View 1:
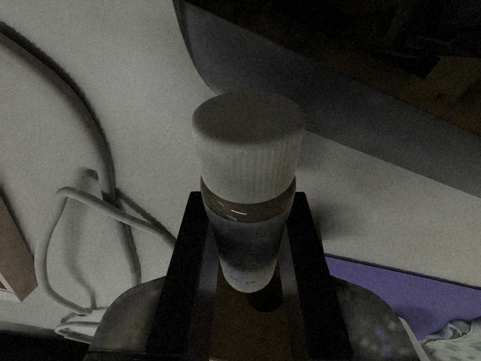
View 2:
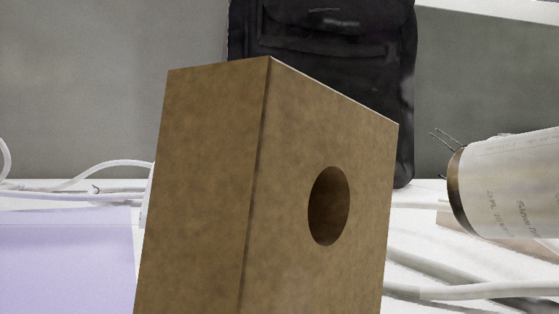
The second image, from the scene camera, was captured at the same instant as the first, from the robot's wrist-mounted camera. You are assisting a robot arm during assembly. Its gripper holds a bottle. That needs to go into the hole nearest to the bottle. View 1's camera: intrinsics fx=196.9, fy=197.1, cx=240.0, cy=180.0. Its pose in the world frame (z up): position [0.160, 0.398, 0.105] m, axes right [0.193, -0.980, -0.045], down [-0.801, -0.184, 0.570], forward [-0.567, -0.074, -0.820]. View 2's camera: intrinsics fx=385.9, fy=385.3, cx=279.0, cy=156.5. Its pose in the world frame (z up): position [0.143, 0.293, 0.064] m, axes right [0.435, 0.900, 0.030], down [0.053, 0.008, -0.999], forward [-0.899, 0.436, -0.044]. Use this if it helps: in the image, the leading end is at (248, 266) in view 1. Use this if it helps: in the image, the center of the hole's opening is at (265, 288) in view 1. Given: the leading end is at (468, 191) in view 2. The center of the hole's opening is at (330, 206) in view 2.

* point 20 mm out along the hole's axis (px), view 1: (258, 271)
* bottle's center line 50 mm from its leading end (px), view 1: (247, 203)
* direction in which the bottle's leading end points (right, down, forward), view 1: [0.03, 0.68, 0.73]
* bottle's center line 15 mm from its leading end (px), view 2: (533, 184)
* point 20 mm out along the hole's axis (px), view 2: (390, 215)
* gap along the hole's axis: 40 mm
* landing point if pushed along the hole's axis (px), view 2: (334, 177)
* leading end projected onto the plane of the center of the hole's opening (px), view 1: (263, 304)
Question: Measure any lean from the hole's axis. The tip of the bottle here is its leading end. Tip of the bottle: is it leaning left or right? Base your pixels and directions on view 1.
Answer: Left.
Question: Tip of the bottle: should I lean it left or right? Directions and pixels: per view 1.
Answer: Right.
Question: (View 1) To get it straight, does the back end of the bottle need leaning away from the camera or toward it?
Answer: Away from the camera
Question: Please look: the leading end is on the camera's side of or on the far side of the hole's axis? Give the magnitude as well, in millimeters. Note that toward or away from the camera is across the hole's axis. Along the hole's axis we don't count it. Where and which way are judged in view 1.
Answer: camera's side, 8 mm
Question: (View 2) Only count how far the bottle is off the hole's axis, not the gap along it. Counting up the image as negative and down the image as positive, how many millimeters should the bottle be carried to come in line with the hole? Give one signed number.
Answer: +9 mm
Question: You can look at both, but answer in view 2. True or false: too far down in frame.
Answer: False
